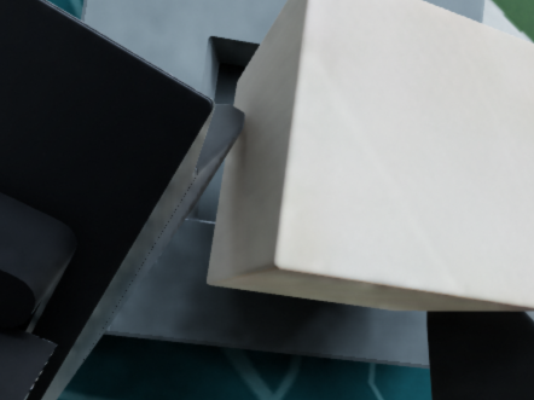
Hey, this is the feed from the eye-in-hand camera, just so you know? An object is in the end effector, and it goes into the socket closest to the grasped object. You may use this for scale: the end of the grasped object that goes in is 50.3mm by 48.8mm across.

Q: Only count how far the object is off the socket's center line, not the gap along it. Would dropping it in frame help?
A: No
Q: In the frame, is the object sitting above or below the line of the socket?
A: Below
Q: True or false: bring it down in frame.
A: False
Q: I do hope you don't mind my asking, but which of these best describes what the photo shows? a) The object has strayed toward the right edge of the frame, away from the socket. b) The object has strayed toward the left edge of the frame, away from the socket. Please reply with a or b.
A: a
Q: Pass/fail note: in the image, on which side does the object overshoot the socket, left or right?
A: Right
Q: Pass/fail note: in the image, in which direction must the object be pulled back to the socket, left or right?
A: Left
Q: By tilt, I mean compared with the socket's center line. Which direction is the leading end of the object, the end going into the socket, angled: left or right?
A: left
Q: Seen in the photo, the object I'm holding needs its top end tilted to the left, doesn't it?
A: Yes
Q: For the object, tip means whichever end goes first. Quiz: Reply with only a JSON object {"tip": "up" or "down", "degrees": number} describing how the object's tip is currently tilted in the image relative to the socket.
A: {"tip": "down", "degrees": 8}
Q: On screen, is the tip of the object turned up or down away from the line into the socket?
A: down
